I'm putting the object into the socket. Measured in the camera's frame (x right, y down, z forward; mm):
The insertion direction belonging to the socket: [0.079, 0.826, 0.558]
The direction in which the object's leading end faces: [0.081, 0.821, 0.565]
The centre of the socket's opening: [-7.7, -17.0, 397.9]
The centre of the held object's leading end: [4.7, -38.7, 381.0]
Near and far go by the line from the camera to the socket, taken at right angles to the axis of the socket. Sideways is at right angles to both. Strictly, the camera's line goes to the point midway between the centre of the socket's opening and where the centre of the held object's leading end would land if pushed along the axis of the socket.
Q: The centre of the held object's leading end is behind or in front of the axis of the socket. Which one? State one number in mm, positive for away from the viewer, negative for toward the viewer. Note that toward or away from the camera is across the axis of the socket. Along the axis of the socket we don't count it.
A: -3
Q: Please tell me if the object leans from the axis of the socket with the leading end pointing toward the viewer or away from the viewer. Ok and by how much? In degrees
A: 1 degree away
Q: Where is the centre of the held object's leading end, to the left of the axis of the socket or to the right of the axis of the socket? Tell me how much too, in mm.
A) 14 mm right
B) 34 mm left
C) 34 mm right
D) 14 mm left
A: A
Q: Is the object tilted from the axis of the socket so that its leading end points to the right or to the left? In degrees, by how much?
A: 0 degrees
